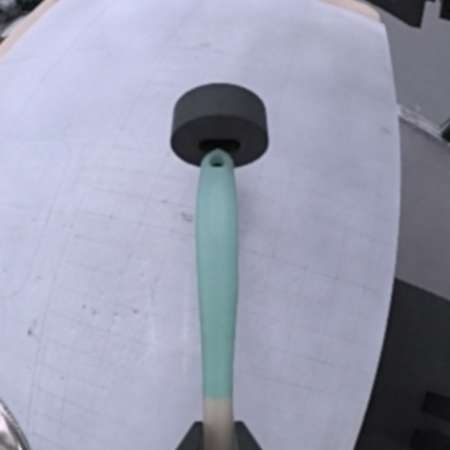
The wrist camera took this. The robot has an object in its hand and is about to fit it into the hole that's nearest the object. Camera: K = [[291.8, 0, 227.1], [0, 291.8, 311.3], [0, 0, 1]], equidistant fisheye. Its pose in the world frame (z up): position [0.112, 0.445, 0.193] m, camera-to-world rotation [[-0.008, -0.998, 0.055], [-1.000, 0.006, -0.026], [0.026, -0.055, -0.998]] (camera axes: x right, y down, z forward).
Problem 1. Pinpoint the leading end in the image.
[218, 152]
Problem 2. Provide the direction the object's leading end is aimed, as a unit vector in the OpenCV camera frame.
[-0.02, -0.99, 0.17]
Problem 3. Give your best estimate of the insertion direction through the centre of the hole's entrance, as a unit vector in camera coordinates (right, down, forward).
[-0.01, -1.00, 0.05]
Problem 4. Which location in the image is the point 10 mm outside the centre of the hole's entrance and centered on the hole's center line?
[219, 162]
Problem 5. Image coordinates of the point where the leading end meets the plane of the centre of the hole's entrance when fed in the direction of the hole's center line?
[218, 146]
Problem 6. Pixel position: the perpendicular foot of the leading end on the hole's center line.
[219, 152]
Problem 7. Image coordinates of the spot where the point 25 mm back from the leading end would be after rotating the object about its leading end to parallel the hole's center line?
[217, 198]
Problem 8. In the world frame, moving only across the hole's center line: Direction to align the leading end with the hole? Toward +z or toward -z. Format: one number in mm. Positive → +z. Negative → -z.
0.3
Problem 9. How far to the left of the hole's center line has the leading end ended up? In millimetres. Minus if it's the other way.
0.7
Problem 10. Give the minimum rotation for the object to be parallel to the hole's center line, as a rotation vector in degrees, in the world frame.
[0, -7, 0]
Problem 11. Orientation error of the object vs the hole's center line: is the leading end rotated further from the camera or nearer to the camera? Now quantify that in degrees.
6.6° further
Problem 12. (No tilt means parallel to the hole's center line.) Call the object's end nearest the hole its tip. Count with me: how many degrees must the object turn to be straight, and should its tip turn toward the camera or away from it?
6.6 degrees, toward the camera.
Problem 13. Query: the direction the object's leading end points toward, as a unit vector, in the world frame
[0.99, 0.01, -0.12]
